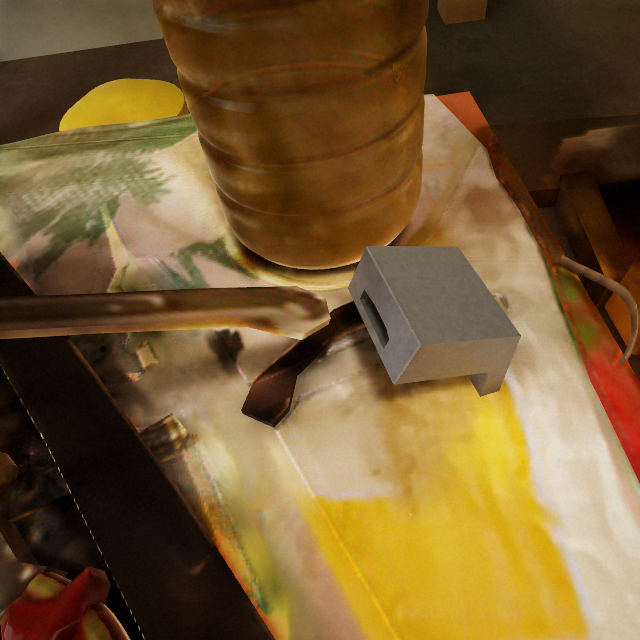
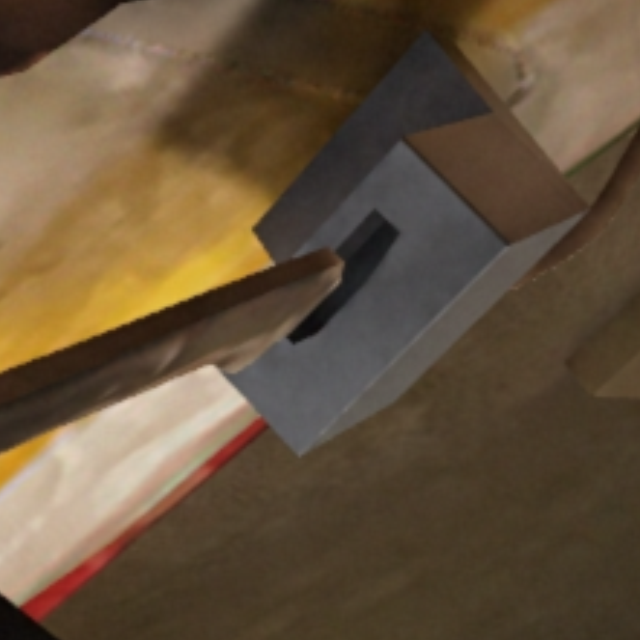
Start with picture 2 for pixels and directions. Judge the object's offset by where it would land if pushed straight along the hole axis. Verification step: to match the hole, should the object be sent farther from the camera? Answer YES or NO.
YES
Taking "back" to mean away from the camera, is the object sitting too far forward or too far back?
too far forward
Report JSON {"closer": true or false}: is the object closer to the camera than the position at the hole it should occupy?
{"closer": true}
